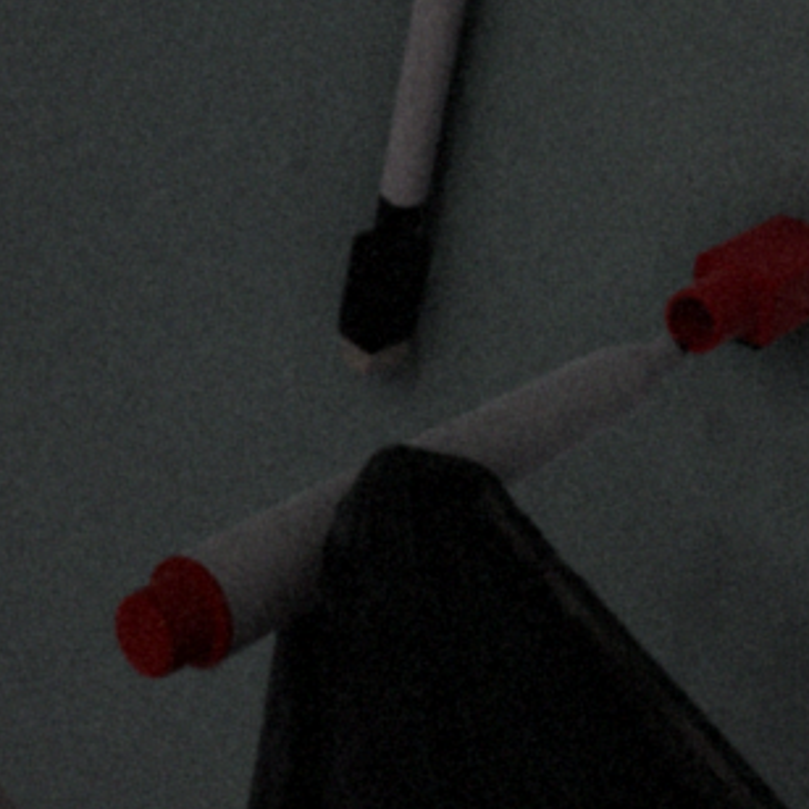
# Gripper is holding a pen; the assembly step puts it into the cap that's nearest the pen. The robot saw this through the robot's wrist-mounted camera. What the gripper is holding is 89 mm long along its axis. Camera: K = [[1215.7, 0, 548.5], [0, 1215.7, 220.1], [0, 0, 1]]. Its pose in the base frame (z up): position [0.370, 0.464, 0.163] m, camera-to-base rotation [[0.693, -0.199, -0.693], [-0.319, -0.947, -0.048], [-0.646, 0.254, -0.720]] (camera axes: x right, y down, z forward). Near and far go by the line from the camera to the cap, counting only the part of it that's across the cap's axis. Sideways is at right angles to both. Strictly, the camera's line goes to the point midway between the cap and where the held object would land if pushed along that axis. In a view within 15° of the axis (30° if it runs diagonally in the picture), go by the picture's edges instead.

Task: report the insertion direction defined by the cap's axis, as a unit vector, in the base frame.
[0.00, 0.00, -1.00]
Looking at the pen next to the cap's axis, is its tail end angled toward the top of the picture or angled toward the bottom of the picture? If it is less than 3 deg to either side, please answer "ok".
ok
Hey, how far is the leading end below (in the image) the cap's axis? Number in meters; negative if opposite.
+0.0022
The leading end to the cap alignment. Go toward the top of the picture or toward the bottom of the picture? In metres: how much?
0.0022 m up
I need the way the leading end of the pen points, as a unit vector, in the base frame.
[-0.15, -0.06, -0.99]
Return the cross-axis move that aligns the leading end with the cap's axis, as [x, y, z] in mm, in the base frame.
[-0.1, 2.3, 0.0]
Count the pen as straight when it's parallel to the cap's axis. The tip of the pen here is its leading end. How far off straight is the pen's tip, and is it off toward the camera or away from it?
9°, away from the camera
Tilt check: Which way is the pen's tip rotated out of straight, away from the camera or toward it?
The tip is rotated 9° away from the camera.
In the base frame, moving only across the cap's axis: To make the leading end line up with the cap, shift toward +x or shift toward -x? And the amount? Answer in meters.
0.0001 m -x
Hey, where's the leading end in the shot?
(684, 345)
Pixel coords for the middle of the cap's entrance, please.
(691, 322)
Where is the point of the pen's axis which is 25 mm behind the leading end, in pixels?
(586, 398)
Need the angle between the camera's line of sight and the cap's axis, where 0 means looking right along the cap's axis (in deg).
40
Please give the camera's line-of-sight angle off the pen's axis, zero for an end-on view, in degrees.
32
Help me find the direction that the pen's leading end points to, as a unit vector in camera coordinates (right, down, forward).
[0.55, -0.17, 0.82]
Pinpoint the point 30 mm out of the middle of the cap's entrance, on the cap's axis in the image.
(550, 401)
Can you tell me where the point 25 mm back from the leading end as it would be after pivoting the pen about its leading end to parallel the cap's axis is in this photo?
(567, 413)
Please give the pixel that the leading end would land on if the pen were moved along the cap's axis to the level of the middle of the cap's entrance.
(697, 338)
